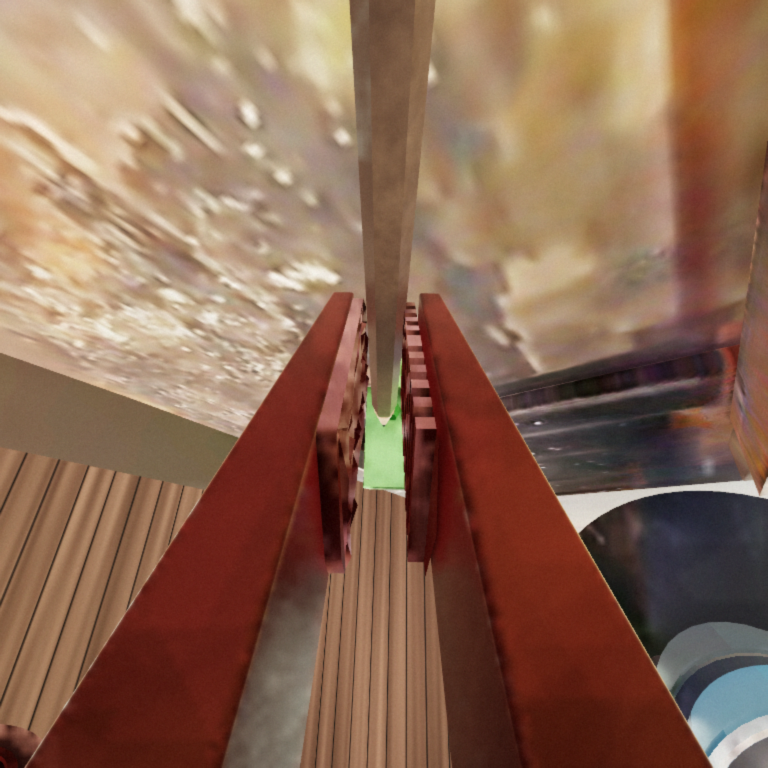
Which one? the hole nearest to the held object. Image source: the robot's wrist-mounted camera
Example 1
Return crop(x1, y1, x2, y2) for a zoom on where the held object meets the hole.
crop(340, 370, 440, 470)
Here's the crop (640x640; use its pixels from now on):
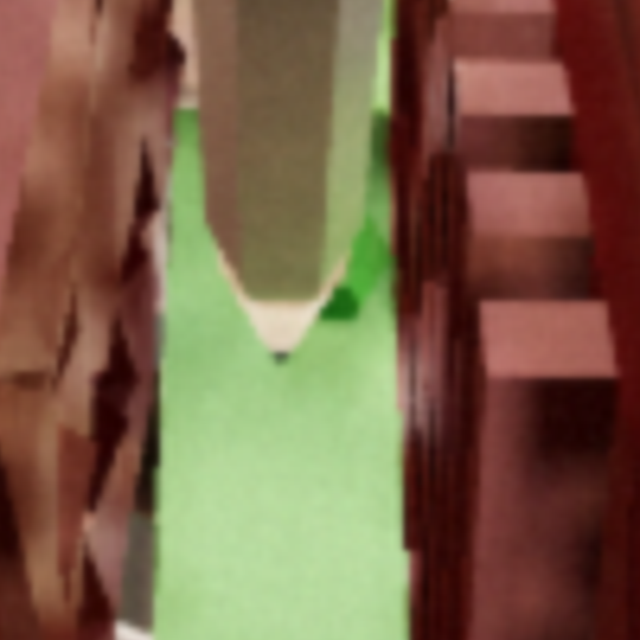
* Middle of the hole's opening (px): x=315, y=254
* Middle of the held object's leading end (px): x=280, y=358
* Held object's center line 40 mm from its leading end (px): x=287, y=18
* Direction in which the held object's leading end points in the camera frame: [-0.01, 0.42, 0.91]
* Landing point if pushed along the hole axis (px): x=280, y=360
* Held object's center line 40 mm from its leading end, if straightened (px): x=267, y=183

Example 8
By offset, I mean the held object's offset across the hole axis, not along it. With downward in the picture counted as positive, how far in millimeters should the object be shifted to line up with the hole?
-5.7 mm

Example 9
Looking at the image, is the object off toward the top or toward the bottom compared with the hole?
It's off toward the bottom of the image.

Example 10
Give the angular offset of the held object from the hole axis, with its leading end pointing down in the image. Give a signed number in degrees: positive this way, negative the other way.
+9

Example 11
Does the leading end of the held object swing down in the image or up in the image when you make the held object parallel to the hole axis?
Up

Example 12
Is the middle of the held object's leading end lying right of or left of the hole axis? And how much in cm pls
Left, 0.18 cm

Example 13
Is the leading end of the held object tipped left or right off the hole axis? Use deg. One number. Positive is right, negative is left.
-1
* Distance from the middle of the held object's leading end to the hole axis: 0.60 cm
